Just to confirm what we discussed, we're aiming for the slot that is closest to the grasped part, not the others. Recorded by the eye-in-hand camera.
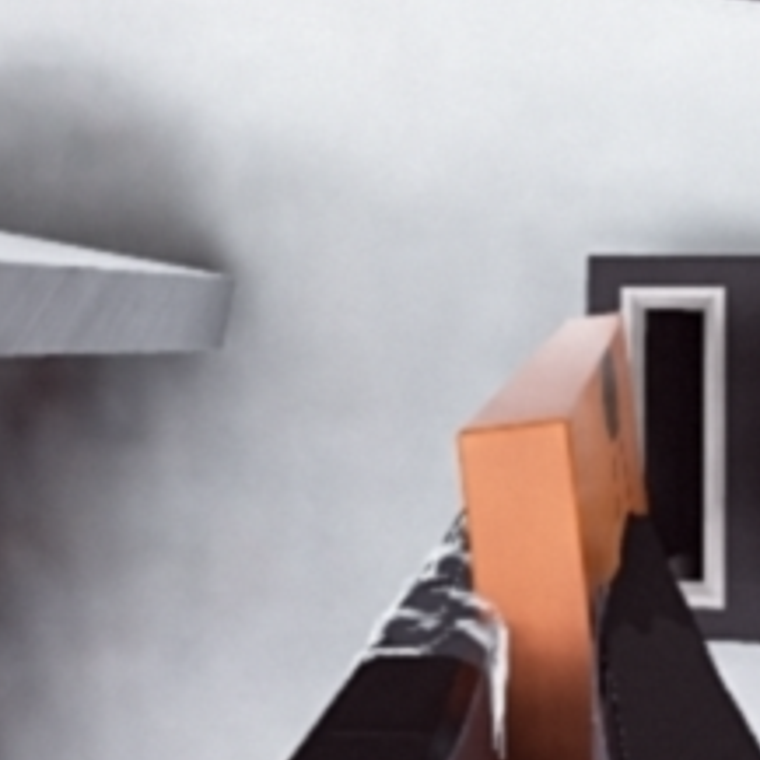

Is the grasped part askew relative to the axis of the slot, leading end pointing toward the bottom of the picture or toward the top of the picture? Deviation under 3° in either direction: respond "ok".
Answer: up
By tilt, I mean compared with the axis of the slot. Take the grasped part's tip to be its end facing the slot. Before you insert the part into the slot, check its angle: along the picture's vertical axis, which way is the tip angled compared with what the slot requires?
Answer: Up
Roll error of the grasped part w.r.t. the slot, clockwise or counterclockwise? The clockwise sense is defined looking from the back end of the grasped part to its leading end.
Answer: counterclockwise
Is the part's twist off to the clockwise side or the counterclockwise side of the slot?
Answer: counterclockwise
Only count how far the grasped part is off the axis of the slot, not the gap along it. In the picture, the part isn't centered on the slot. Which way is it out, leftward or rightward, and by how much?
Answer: Leftward, 3 mm
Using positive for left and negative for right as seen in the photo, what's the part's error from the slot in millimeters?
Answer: +3 mm
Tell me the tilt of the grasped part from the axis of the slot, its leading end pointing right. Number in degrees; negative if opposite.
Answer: -10.8
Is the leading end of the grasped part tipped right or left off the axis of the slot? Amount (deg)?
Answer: left, 10.8°
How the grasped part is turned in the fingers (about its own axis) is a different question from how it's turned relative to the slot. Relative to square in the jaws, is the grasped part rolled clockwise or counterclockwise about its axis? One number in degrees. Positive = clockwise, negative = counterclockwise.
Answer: -7.9
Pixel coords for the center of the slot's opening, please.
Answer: (671, 444)
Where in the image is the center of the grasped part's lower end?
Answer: (611, 459)
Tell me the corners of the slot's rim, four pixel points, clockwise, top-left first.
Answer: (635, 300), (712, 301), (709, 592), (630, 588)
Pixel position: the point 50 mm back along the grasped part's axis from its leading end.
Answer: (586, 552)
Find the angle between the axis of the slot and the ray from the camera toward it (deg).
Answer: 11.8°
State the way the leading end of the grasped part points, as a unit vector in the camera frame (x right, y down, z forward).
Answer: [0.03, 0.05, 1.00]
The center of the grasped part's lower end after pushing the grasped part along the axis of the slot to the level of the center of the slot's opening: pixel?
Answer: (651, 445)
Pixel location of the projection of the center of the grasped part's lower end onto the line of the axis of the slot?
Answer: (633, 457)
